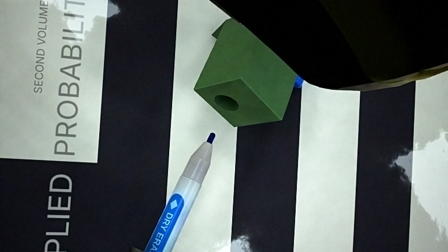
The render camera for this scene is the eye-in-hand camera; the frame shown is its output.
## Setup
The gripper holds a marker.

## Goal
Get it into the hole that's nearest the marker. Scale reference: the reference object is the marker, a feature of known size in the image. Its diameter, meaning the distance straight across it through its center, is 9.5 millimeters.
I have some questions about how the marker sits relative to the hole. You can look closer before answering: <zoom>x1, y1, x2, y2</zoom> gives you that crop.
<zoom>130, 70, 290, 230</zoom>
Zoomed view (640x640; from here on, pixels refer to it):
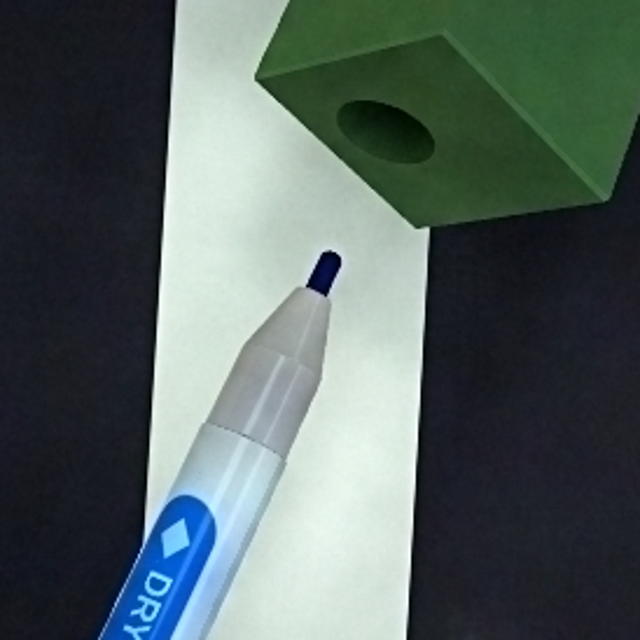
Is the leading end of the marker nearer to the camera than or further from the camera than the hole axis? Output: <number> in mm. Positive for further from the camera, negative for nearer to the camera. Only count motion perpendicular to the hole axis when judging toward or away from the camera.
6.4
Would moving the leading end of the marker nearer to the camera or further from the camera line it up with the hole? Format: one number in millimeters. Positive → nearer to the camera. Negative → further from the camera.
6.4
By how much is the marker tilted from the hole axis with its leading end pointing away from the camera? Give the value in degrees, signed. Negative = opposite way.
-11
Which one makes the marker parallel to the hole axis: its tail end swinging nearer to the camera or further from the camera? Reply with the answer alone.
Nearer
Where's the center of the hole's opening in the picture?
(385, 132)
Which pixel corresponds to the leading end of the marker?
(334, 252)
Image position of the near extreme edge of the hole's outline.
(396, 107)
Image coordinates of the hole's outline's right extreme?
(433, 153)
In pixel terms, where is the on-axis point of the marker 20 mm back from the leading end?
(253, 425)
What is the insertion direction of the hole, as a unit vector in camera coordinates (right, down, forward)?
[0.34, -0.82, 0.47]
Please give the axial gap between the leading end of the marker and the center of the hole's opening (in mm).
12.0
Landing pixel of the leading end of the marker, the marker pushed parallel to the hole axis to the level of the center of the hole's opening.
(373, 160)
